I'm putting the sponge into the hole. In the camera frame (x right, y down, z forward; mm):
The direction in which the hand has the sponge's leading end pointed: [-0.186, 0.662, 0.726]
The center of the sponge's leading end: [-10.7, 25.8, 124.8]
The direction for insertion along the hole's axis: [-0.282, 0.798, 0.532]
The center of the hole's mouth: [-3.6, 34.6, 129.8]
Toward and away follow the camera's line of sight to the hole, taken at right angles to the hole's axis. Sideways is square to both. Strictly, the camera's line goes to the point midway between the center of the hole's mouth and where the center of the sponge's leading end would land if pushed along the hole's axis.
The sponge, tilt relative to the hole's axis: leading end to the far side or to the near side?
far side

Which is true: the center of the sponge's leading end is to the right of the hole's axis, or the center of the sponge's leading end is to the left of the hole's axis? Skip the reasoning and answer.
left

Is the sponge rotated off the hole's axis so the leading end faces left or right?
right
